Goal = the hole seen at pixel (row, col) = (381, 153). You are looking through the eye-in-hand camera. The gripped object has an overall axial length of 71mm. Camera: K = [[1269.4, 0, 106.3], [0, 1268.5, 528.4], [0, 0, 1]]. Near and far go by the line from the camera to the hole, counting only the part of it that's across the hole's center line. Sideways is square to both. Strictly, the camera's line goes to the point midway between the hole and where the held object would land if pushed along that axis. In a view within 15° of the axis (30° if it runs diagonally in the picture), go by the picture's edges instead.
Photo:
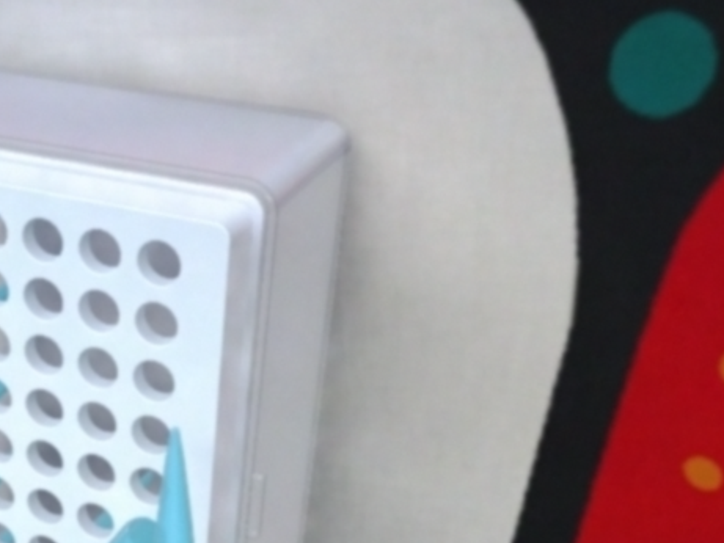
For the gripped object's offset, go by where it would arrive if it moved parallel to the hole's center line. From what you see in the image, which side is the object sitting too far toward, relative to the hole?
The right

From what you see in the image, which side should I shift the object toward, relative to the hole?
The left

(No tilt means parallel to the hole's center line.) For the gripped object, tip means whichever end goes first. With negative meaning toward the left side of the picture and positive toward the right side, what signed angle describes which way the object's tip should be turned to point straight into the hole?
+21°
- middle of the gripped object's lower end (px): (174, 430)
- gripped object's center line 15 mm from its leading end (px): (174, 483)
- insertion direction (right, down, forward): [0.44, -0.49, 0.75]
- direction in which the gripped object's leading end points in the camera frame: [0.05, -0.61, 0.79]
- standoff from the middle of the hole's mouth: 9.2 mm
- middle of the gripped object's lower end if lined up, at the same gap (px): (130, 404)
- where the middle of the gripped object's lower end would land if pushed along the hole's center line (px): (196, 406)
